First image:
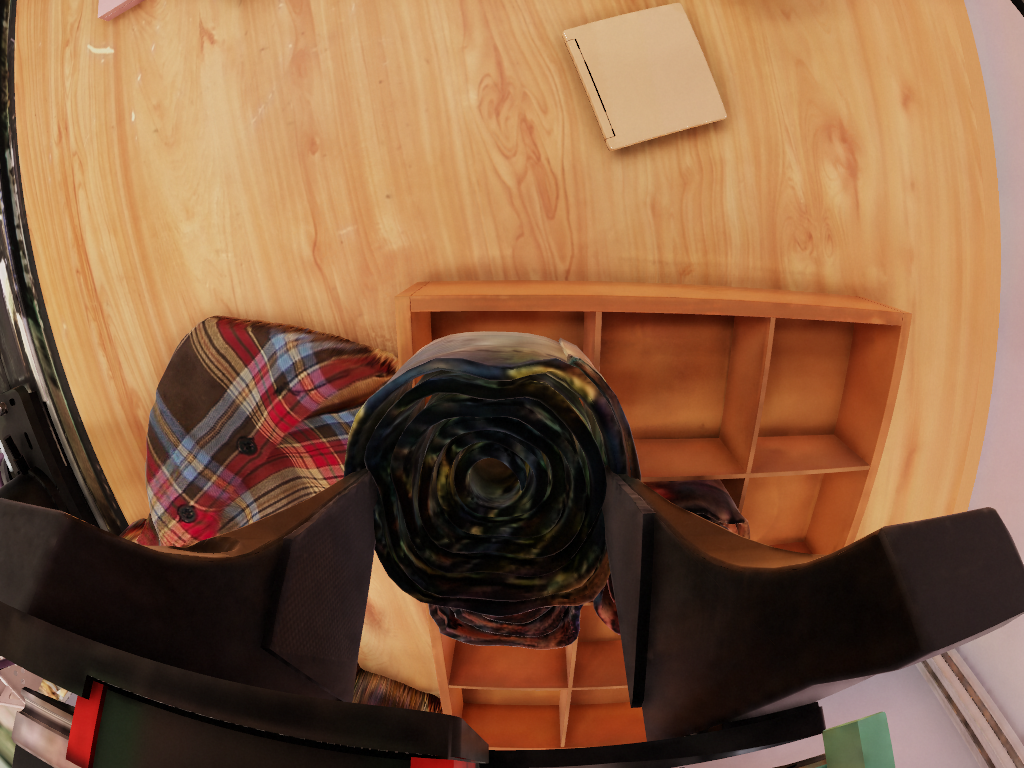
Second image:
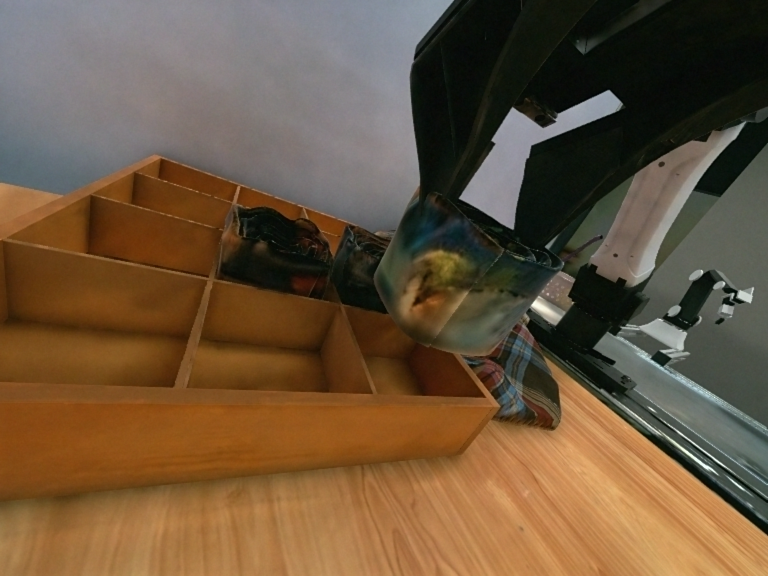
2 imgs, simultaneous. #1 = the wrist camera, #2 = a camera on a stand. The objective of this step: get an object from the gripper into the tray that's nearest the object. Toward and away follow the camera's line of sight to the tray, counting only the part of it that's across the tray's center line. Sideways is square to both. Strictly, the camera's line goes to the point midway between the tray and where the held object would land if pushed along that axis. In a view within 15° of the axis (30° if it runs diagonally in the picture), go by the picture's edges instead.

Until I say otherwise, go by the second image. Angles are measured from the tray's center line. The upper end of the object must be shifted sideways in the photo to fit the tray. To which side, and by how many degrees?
Left, 3°
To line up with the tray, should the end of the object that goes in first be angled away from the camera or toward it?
toward
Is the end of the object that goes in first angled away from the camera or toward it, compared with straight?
away
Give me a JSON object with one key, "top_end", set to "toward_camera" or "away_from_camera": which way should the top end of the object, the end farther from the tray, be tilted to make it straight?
{"top_end": "away_from_camera"}
